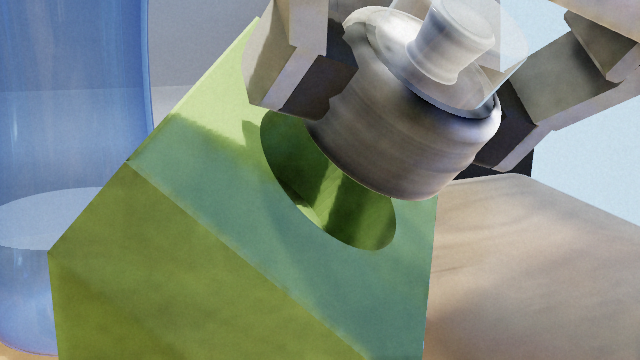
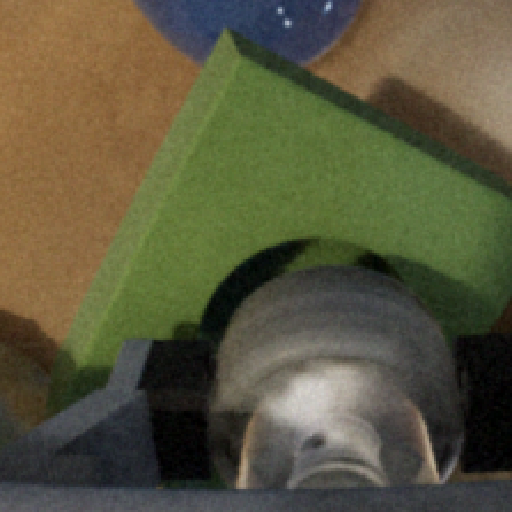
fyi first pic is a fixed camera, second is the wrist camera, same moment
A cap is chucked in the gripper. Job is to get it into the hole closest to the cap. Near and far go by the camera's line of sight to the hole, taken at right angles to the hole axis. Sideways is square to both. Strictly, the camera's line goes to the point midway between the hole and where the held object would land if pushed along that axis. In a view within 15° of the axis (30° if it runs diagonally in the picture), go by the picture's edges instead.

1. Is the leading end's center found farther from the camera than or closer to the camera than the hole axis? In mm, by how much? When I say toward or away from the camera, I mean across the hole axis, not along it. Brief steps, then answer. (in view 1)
View 1: leading end at [372, 135], hole at [331, 174]
View 2: leading end at [333, 364], hole at [309, 339]
Let g be the gap along the axis, d the offset away from view 1's camera, and s the offset downward in view 1
s ≈ -0.3 mm
In view 1 it looks 12.9 mm out along the axis: 0.89 g + 0.46 d = 12.9
In view 2 it looks 2.4 mm across the axis (right is positive): 0.87 d + 0.49 s = 2.4
Solving: g = 13.0 mm, d = 2.9 mm
Answer: Farther, 2.9 mm
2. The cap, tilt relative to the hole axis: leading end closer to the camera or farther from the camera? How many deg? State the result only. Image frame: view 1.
Farther, 8 deg
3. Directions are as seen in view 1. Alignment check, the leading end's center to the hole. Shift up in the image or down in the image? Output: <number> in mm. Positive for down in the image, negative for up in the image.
0.3
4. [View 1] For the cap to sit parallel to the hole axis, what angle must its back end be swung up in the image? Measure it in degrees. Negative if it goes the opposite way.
-8
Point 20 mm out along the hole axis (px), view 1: [390, 120]
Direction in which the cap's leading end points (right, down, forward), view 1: [-0.49, 0.64, 0.59]
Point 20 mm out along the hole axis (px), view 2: [331, 399]
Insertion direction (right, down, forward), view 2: [-0.25, -0.35, 0.90]
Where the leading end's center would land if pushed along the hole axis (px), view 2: [318, 327]
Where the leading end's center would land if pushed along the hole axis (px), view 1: [334, 170]
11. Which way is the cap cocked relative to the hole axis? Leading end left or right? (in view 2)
Right
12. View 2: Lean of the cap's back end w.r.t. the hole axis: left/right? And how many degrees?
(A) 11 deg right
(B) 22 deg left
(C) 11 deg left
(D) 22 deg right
C
